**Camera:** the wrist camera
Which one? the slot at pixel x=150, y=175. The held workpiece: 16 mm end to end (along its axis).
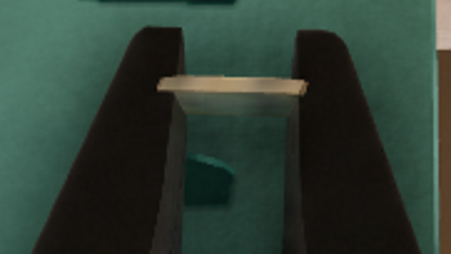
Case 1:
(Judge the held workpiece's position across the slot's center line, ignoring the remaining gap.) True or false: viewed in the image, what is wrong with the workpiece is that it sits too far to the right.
True
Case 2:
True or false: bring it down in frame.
True
